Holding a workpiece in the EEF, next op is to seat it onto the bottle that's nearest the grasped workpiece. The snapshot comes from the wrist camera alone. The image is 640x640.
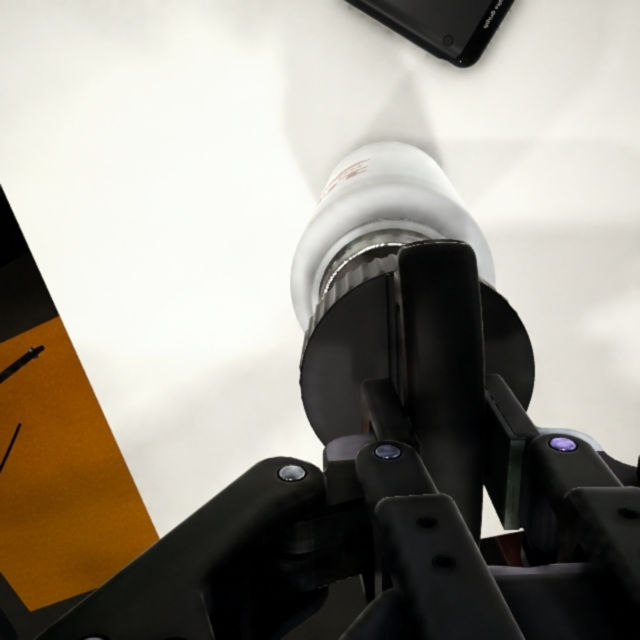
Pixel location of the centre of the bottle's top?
(393, 314)

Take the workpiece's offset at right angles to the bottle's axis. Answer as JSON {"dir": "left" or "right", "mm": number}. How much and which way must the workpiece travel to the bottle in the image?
{"dir": "left", "mm": 3.8}

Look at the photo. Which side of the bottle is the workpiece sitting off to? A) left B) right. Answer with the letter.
B

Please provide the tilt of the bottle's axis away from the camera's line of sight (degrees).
19.3°

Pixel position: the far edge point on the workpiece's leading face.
(414, 449)

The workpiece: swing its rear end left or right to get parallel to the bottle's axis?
Left

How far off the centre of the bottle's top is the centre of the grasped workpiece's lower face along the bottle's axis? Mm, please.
46.4 mm

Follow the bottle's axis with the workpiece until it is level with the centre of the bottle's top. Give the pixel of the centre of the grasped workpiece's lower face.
(402, 308)

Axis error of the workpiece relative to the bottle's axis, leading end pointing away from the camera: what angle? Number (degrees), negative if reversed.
1.5

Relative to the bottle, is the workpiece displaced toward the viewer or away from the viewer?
Toward the viewer

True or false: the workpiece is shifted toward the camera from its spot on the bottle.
True

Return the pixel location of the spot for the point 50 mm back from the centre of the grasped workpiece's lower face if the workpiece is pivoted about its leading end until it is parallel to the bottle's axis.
(415, 432)
